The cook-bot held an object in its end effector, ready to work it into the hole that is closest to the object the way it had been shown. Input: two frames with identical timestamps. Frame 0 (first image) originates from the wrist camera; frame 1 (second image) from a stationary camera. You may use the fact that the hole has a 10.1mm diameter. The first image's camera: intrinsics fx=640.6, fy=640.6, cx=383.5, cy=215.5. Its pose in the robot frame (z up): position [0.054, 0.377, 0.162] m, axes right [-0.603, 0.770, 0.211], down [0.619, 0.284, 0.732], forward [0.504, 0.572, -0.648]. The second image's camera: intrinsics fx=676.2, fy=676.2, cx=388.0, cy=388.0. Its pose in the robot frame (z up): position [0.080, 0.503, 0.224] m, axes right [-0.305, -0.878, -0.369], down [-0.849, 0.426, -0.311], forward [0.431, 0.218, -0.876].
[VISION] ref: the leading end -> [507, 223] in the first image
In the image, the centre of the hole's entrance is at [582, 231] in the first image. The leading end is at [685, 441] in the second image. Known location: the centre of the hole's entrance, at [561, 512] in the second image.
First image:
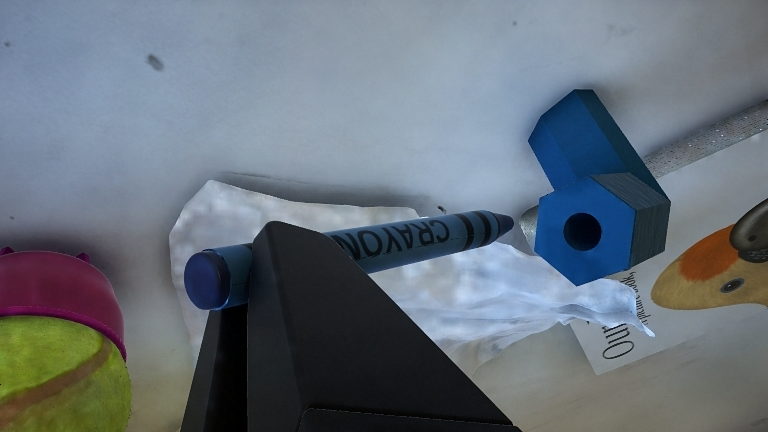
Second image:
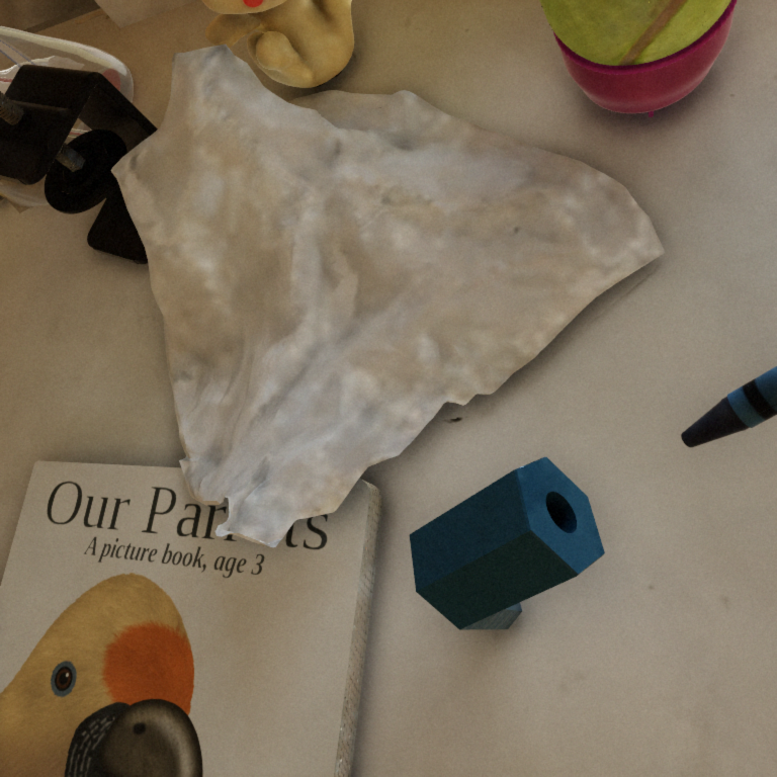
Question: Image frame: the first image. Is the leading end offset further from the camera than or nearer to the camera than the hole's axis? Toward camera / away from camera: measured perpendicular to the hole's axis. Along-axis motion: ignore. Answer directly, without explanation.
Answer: further
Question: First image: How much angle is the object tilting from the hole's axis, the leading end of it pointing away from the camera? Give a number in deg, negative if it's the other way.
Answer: -1
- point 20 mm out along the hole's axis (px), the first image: [552, 240]
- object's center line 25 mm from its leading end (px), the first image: [451, 233]
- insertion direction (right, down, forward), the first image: [0.59, -0.08, 0.80]
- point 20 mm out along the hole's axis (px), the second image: [635, 472]
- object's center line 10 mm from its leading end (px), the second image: [728, 417]
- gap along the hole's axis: 29 mm
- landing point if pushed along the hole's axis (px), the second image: [575, 500]
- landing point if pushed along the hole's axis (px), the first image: [555, 213]
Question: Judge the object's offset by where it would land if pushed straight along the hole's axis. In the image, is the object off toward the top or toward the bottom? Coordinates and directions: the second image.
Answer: Top
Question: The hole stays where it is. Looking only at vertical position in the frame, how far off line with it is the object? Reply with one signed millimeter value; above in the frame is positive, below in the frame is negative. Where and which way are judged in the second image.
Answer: +1 mm
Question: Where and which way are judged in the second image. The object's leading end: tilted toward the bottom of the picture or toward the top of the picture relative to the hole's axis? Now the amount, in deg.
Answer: down, 1 degree
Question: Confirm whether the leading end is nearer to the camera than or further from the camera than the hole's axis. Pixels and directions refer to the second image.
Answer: further
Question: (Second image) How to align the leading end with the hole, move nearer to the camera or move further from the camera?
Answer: nearer
